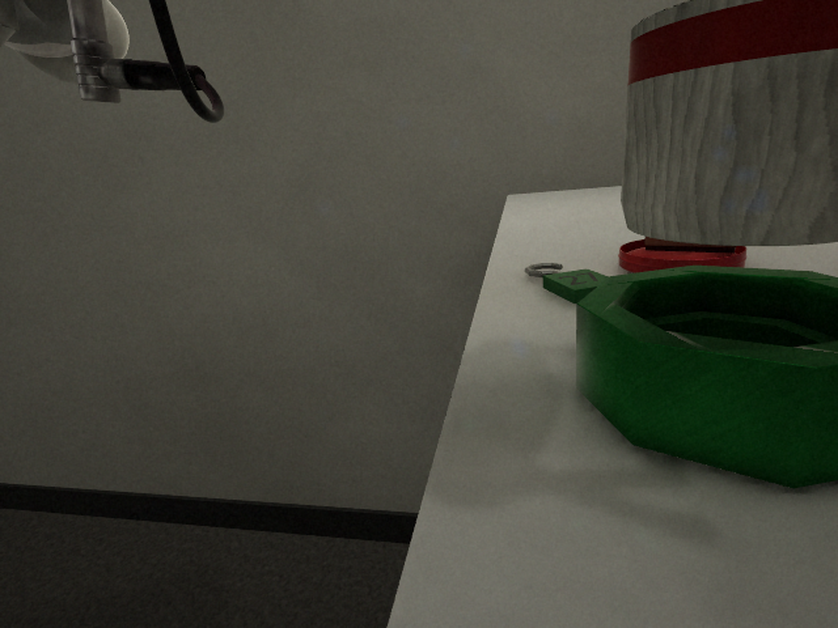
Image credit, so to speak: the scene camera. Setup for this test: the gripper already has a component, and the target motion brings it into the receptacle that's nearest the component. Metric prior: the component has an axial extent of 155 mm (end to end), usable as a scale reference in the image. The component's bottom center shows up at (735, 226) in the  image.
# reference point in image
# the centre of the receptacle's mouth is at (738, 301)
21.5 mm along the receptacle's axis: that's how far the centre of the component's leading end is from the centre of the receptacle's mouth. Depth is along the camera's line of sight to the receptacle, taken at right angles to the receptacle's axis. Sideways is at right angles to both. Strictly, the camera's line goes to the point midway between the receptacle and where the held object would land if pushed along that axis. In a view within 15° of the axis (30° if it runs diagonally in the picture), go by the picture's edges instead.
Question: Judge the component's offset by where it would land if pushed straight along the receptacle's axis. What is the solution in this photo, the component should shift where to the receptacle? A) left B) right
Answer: B

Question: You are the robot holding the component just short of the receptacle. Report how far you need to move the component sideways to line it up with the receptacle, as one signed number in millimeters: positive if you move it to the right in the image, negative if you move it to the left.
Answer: +3 mm

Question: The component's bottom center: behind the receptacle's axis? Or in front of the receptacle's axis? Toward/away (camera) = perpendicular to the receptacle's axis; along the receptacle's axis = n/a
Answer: in front

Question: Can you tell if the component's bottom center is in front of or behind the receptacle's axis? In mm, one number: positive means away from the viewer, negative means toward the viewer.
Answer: -8

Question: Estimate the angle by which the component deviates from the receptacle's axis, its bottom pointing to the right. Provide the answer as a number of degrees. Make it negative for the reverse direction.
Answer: -1

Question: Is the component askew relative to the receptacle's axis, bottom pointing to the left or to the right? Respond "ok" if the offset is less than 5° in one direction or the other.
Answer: ok

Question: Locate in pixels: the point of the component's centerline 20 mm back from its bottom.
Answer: (747, 138)

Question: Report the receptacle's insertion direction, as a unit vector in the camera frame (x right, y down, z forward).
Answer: [0.10, 0.94, 0.32]

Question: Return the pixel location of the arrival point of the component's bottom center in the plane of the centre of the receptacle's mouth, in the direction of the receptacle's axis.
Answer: (725, 309)
